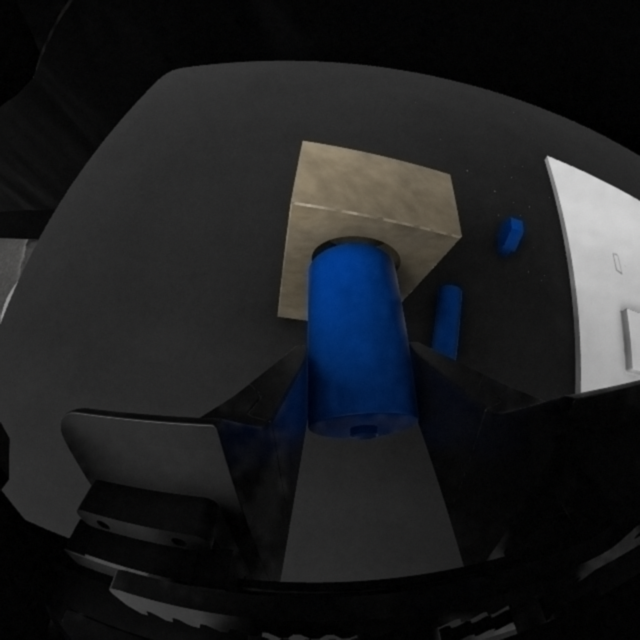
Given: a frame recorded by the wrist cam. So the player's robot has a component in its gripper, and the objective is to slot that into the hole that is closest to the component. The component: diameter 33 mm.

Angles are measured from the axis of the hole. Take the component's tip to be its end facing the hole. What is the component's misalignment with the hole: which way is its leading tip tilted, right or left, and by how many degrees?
Left, 7 degrees
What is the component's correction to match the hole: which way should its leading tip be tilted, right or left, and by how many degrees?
Right, 7 degrees
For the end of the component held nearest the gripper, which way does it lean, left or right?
right
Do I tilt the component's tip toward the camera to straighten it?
Yes.
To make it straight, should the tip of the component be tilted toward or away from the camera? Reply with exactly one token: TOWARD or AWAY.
TOWARD
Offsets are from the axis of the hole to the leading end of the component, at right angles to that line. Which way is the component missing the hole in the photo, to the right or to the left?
It's missing it to the left.
